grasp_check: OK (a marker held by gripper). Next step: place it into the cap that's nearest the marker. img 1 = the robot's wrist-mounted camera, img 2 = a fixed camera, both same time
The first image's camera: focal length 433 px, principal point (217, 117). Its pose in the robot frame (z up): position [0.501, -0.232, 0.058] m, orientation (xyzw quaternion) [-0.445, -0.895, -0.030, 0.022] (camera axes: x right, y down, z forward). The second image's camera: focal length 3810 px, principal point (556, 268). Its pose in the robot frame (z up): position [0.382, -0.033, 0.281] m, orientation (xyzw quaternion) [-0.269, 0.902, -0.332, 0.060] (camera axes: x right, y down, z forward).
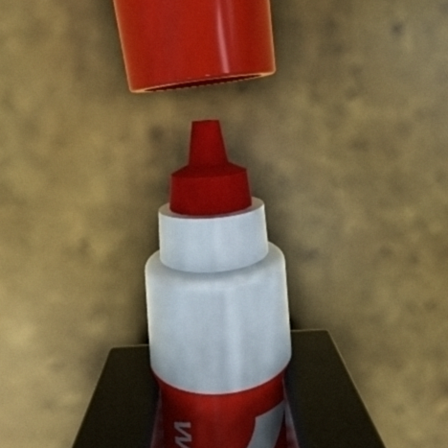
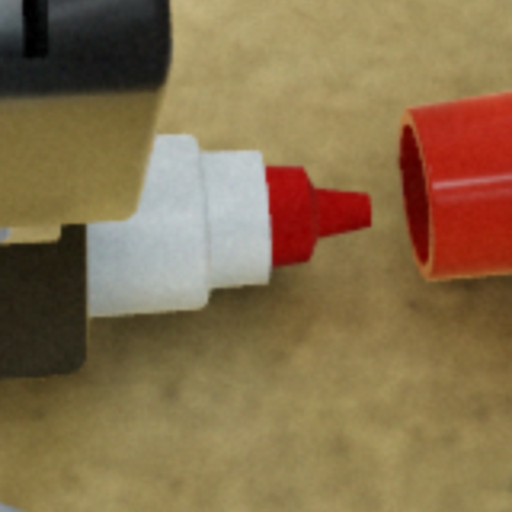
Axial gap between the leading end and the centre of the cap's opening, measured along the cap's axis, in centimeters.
0.43 cm

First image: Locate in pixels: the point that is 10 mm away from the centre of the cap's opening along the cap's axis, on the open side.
(215, 170)

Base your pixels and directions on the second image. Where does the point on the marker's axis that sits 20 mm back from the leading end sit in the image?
(155, 224)

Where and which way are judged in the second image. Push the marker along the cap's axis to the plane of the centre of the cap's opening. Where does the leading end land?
(414, 204)

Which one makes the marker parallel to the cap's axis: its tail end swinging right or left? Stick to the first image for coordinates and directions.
right

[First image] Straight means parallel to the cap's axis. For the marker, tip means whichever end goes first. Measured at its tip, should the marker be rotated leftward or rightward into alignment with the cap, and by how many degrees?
Leftward, 3.8°

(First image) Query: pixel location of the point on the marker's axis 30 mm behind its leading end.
(222, 373)

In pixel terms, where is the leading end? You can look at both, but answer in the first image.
(205, 120)

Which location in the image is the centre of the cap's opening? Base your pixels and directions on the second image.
(415, 194)

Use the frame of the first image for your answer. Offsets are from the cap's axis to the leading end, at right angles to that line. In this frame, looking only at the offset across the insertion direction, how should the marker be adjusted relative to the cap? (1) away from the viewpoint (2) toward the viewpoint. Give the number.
2

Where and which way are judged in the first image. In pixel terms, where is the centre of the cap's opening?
(203, 83)

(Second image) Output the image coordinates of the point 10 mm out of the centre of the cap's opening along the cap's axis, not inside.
(310, 207)

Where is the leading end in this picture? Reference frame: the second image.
(369, 210)

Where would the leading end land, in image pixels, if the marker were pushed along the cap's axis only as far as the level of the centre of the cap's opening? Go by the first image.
(200, 84)

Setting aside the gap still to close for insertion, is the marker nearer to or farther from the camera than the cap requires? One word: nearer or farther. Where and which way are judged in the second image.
farther
